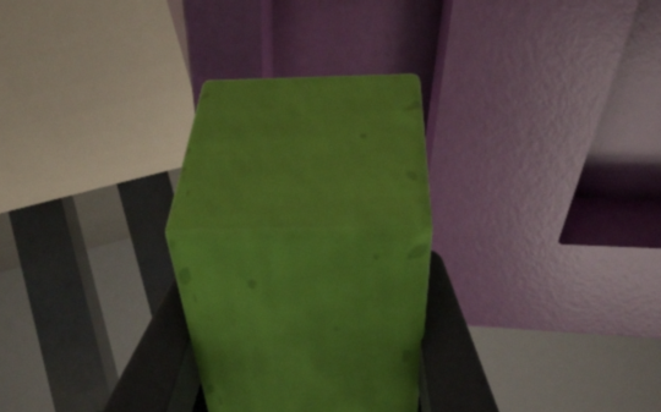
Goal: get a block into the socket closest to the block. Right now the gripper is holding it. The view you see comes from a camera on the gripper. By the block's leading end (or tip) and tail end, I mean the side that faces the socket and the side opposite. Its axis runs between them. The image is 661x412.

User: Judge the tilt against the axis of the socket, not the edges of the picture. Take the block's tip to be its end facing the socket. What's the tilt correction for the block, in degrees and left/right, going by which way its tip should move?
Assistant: 2° right
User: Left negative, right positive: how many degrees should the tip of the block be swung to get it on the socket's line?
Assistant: 2°
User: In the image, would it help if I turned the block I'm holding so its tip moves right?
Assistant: Yes
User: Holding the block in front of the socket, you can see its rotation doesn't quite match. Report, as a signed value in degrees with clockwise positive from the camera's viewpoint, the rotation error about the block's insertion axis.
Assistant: -3 degrees
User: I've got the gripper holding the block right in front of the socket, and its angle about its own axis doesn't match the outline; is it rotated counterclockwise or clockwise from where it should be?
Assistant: It's rotated 3° counterclockwise from where it should be.
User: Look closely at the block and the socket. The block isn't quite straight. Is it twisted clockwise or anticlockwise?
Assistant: anticlockwise
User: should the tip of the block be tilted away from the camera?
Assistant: yes
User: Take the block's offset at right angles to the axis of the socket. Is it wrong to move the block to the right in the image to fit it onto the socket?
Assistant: No
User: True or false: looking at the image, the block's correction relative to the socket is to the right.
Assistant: True
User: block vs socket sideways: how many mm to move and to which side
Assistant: 2.9 mm, right
